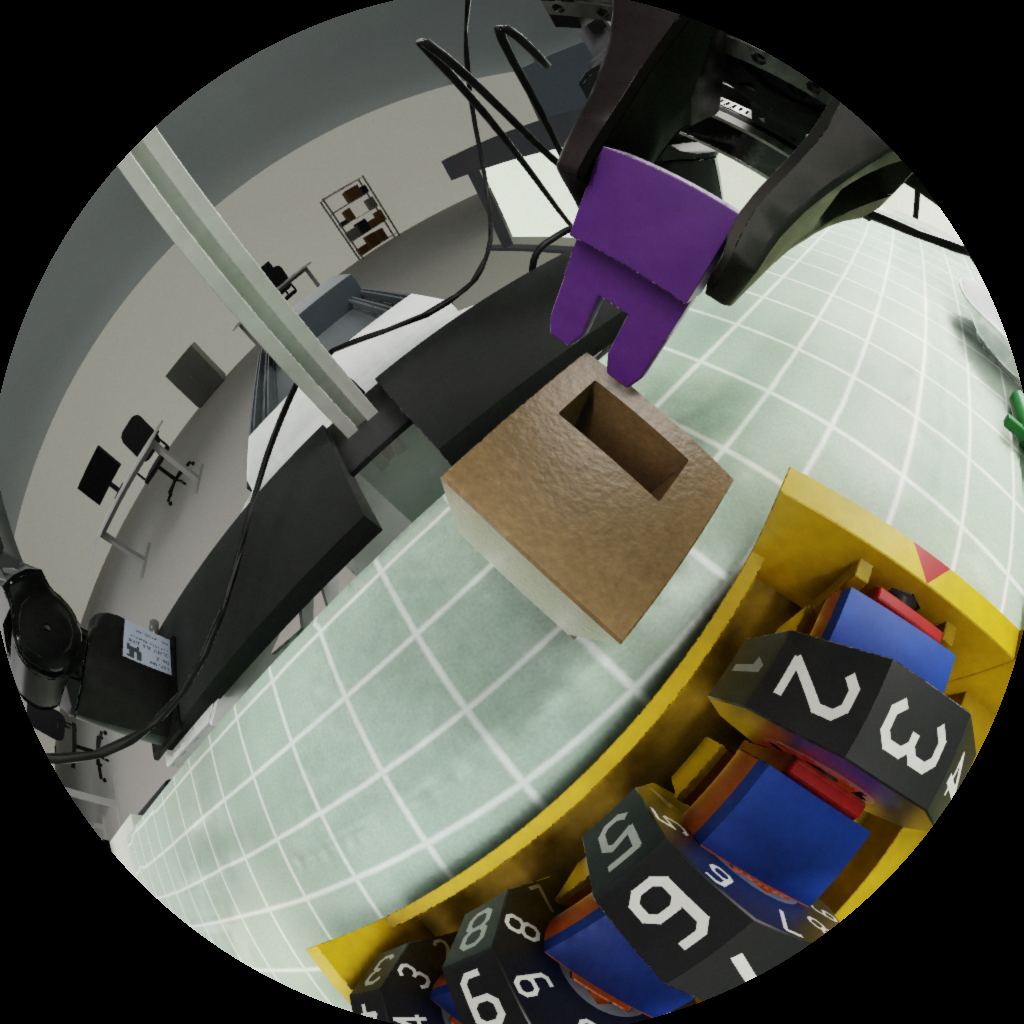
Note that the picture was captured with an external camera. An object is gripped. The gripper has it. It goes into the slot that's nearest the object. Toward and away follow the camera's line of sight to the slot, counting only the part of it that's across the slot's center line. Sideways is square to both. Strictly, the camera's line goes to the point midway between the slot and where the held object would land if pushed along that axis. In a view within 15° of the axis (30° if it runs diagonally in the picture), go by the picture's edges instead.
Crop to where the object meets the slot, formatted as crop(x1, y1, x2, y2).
crop(370, 60, 830, 520)
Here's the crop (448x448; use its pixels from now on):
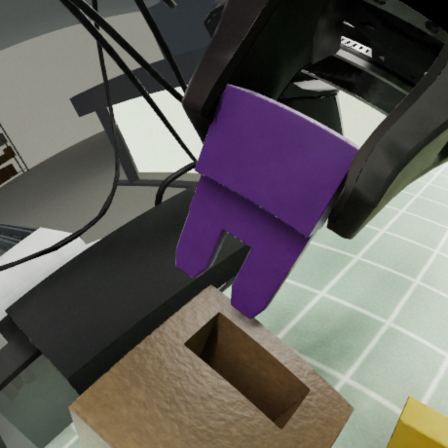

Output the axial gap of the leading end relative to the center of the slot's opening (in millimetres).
3.1

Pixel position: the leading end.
(214, 290)

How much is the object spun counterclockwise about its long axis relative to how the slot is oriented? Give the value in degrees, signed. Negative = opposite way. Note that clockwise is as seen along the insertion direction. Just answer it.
1.5

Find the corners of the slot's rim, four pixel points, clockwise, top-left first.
(183, 344), (219, 311), (310, 390), (281, 430)

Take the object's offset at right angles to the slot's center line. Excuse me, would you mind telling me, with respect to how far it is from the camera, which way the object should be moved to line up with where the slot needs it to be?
Nearer the camera

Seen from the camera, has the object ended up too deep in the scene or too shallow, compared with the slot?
Too deep

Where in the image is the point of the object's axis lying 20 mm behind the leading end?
(247, 223)

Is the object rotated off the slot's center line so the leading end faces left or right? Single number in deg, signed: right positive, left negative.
-2.6

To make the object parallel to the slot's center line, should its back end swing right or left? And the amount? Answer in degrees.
2.6° left

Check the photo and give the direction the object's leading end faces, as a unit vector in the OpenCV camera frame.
[-0.20, 0.42, 0.88]

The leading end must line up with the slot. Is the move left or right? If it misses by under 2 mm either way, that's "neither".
Right

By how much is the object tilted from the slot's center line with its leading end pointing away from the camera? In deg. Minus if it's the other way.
-11.7

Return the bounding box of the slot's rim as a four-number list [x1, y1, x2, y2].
[183, 311, 310, 430]

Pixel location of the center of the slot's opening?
(250, 366)

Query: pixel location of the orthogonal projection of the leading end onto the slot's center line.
(254, 360)

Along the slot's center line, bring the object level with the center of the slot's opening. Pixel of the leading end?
(211, 297)

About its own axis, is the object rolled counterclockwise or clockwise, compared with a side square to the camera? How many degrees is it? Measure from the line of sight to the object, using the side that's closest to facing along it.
16.8° clockwise

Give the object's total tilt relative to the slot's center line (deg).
12.0
